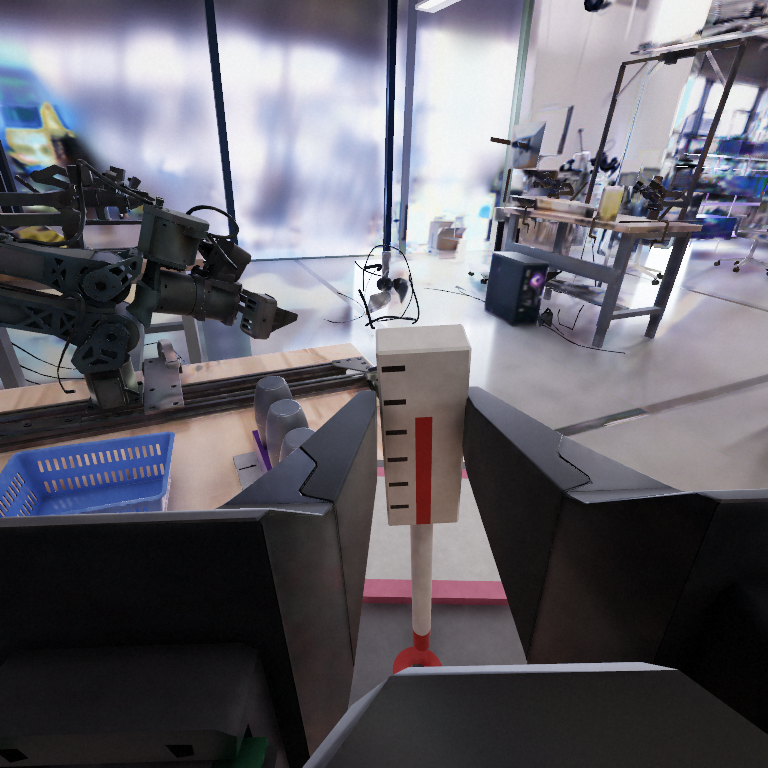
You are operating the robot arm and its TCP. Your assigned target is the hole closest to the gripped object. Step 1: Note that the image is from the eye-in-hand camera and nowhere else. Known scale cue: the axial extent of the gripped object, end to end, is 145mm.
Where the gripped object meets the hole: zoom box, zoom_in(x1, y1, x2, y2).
zoom_in(350, 600, 470, 720)
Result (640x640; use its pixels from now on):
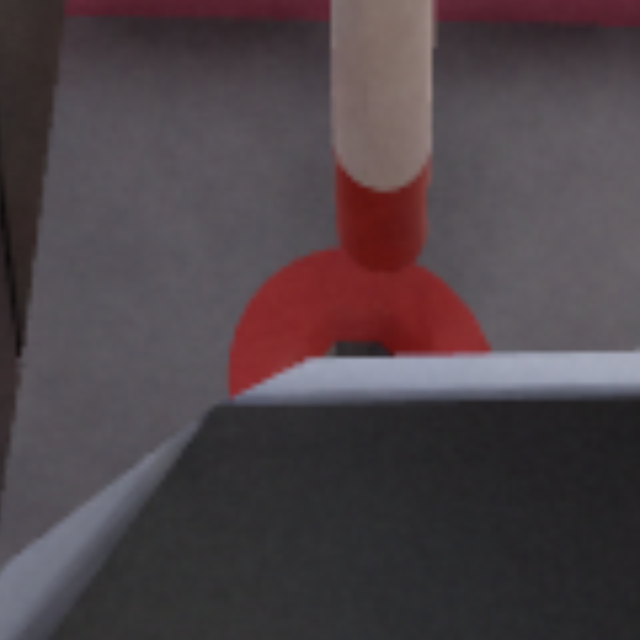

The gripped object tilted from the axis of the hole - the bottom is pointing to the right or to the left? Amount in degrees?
3° right

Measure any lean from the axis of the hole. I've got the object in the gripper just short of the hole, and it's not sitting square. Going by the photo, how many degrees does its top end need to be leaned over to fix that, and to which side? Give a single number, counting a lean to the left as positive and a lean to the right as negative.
-3°

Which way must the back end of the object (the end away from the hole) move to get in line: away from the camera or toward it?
Away from the camera

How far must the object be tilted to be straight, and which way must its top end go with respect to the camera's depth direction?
9 degrees, top end away from the camera

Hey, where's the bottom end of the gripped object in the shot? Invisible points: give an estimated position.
(381, 247)

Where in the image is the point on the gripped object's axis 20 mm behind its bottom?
(381, 119)

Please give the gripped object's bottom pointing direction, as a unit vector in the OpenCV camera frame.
[0.05, 0.81, 0.58]

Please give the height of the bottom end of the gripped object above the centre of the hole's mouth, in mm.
19

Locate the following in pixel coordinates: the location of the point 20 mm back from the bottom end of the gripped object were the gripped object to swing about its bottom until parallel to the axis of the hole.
(404, 82)

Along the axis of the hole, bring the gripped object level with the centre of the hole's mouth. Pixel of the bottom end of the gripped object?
(363, 387)
